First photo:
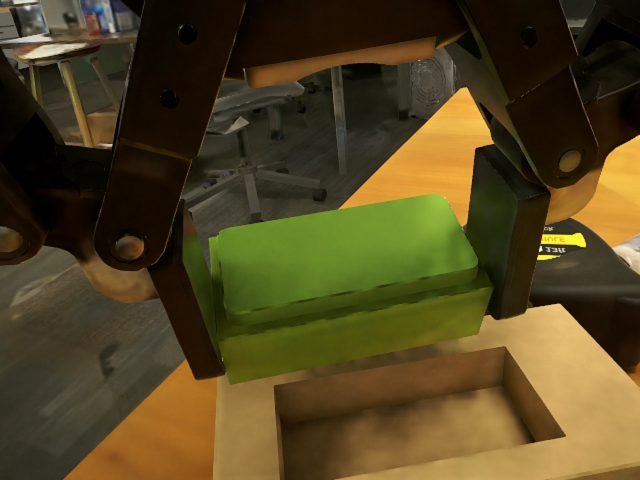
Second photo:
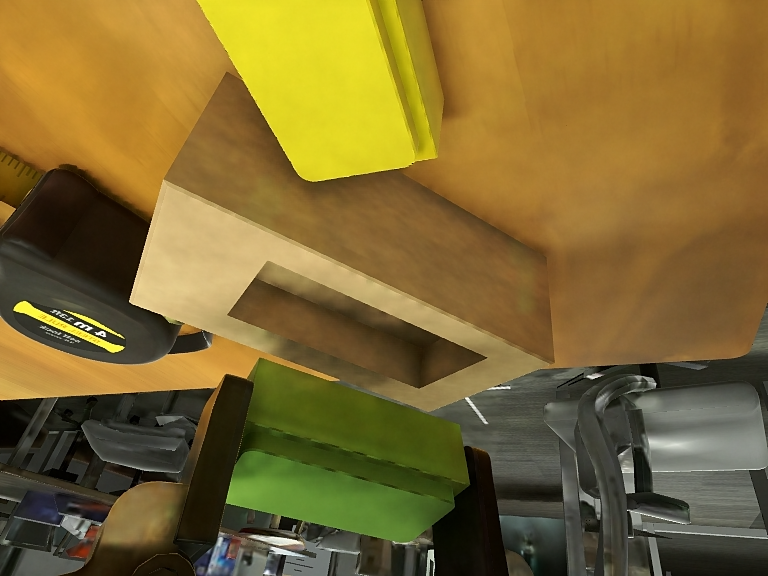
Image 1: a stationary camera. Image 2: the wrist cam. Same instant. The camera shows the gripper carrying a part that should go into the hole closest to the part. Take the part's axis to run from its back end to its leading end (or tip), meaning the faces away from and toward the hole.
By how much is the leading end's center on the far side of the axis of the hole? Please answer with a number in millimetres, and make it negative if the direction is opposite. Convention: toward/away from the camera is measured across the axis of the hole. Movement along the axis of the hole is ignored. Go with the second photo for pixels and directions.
25
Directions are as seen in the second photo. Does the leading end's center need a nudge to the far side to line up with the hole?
no
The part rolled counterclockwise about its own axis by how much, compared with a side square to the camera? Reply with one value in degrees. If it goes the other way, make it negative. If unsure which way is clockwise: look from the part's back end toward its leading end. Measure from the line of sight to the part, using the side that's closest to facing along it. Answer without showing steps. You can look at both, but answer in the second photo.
-25
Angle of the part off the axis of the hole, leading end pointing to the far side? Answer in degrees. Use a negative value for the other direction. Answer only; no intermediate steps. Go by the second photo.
18
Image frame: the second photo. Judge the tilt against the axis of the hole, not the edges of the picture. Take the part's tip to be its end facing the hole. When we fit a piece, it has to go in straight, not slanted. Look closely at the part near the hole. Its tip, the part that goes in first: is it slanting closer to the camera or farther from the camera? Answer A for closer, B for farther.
B
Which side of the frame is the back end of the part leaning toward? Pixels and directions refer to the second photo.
Right
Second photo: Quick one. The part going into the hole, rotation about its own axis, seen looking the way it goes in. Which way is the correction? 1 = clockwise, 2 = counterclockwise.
1
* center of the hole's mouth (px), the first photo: [406, 408]
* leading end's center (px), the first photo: [343, 308]
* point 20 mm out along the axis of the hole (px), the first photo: [404, 344]
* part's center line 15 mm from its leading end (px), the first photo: [343, 272]
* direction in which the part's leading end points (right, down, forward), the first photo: [0.03, 0.68, 0.73]
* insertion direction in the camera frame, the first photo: [0.10, 0.88, 0.47]
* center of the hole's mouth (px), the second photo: [357, 336]
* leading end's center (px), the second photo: [342, 423]
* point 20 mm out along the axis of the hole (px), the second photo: [343, 406]
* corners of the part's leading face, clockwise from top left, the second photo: [258, 356], [459, 424], [406, 473], [221, 422]
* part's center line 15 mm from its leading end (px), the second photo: [339, 469]
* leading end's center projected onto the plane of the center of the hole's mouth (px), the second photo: [351, 373]
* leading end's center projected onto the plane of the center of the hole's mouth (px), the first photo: [347, 355]
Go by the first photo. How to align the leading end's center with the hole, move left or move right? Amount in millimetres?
14 mm right
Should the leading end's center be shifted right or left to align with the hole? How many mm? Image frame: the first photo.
14 mm right
